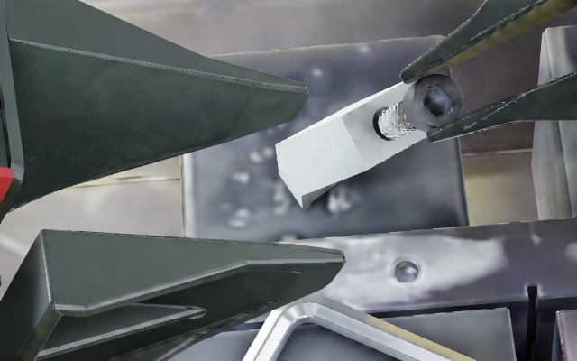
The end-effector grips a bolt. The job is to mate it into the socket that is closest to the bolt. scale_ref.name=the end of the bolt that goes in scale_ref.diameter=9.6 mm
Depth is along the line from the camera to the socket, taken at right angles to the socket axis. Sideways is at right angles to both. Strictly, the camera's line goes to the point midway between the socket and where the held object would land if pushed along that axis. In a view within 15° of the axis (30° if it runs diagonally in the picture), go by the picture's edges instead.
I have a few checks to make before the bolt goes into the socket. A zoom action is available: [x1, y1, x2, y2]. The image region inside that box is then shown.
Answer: [350, 40, 510, 200]
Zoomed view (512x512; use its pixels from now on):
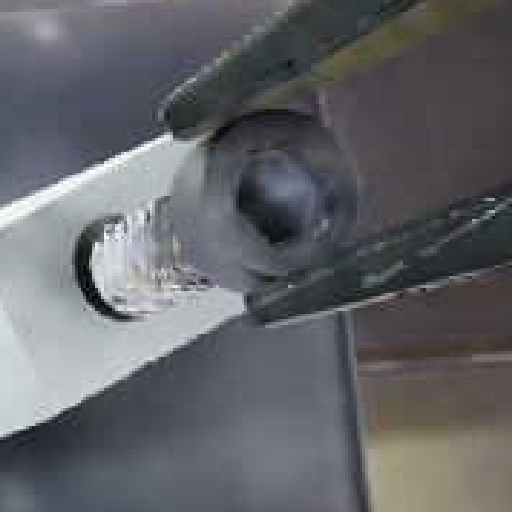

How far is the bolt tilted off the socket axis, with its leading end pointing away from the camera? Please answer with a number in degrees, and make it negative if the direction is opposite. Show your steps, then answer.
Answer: Leading end at (136, 267)
30 mm back along its center line: (231, 219)
If it were straight, that would be at (299, 199)
The difference has a component of 64.8 px closer to the camera
At about 8.97 px/mm, that's 64.8 / 8.97 = 7.2 mm
Its tail end leans asin(7.2 / 30) = 14° that way, so its leading end points farther from the camera
=> 14

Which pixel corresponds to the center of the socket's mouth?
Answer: (121, 267)

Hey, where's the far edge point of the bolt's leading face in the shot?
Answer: (180, 249)

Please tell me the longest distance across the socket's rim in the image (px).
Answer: 111

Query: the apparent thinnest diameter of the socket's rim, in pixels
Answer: 92

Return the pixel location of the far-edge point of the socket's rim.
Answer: (164, 249)

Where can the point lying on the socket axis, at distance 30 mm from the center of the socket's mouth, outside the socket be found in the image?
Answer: (283, 200)

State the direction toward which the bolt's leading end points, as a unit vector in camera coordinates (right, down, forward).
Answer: [-0.25, 0.12, 0.96]

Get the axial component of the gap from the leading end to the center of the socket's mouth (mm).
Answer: 2.4

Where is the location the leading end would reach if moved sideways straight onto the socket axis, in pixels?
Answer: (134, 262)

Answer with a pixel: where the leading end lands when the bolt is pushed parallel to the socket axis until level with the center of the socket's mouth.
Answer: (123, 273)
